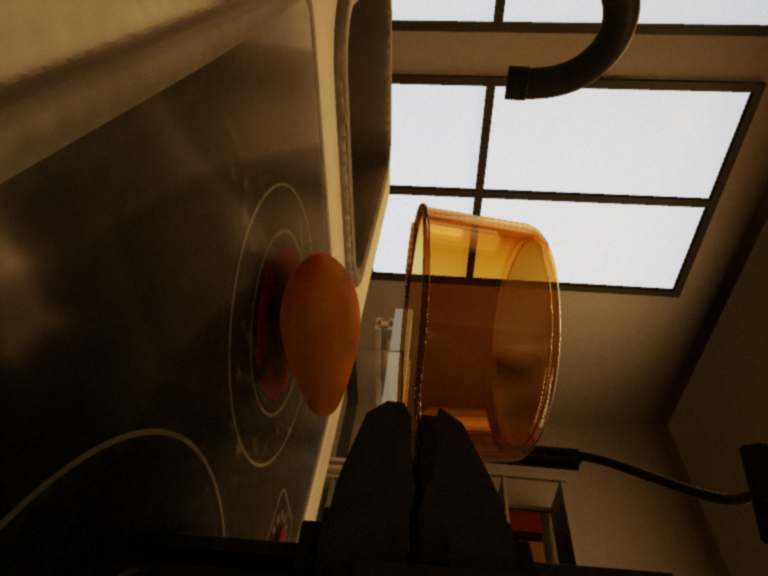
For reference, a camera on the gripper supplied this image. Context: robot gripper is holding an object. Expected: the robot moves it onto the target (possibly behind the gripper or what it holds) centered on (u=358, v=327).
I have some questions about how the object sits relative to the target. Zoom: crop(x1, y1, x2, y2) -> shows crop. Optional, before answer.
crop(270, 100, 740, 570)
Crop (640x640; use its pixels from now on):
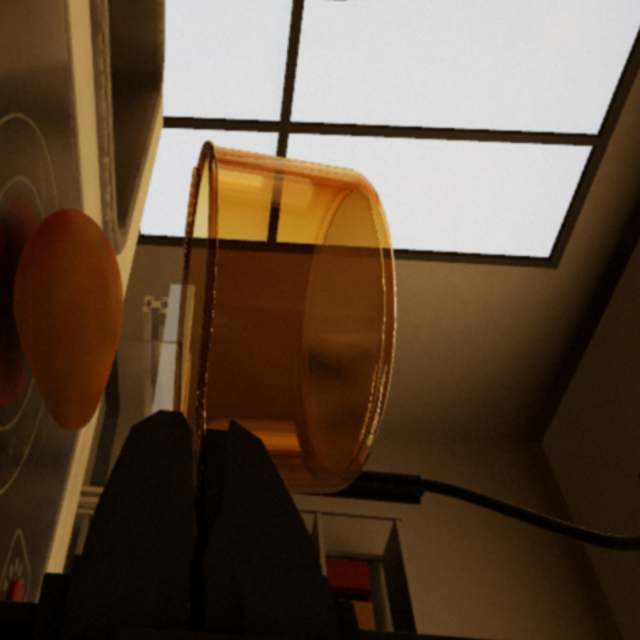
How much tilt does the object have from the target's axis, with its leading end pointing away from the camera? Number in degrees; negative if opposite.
-6
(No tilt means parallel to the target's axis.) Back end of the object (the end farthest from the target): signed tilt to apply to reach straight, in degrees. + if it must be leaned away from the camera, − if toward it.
-6°
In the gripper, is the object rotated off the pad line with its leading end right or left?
left
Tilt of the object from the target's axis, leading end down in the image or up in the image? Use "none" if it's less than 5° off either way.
none
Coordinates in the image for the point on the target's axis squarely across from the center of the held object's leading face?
(187, 314)
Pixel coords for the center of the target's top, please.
(121, 310)
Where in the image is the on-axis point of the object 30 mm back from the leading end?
(309, 325)
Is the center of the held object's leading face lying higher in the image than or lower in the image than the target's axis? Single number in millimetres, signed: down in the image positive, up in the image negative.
0
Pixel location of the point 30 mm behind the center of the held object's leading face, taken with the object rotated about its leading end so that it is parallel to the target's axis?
(312, 323)
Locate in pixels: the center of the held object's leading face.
(188, 315)
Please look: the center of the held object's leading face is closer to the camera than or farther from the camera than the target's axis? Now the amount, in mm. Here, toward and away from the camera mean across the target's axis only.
Can't tell exactly from this view: probably between 1 mm closer and 10 mm farther. A closer look or another angle would help.
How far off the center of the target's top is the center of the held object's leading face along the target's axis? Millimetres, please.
16 mm
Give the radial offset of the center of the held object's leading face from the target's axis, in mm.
6 mm
